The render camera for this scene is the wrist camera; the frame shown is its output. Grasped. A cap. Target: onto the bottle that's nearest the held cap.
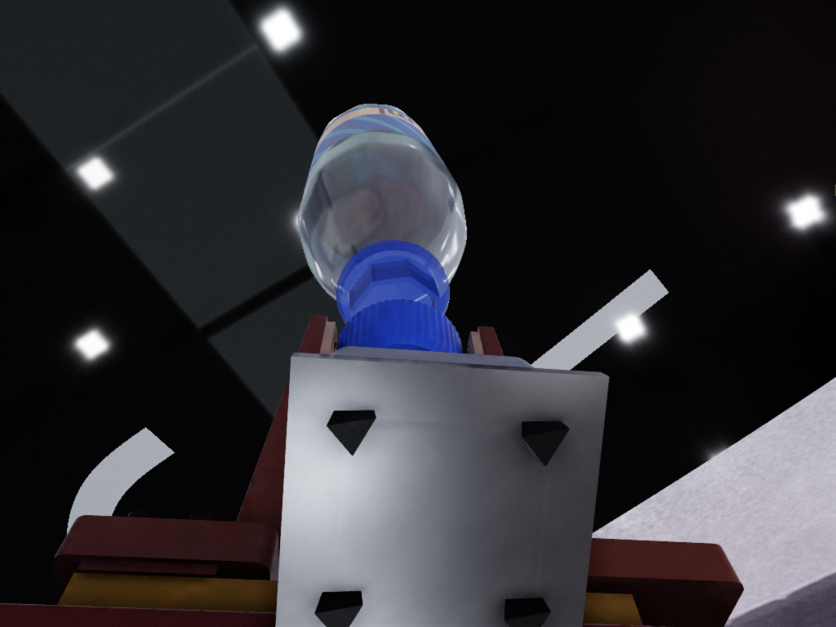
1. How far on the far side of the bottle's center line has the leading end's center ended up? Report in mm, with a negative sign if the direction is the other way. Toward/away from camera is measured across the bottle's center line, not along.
3.0
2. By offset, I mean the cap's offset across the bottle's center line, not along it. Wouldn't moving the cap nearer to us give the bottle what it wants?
Yes
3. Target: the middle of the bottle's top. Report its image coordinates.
(397, 320)
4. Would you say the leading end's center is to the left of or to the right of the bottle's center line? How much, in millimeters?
Left, 0.6 mm
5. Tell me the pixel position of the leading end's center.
(399, 352)
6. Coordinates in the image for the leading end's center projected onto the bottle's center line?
(400, 341)
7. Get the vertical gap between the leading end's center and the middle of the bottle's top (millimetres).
12.0 mm
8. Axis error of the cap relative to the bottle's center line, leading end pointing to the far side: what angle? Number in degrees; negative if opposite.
-6
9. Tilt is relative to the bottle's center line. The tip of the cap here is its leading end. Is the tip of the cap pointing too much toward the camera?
Yes
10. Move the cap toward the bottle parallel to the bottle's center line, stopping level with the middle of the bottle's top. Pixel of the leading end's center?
(396, 330)
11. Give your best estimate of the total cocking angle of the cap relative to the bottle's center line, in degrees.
7 deg
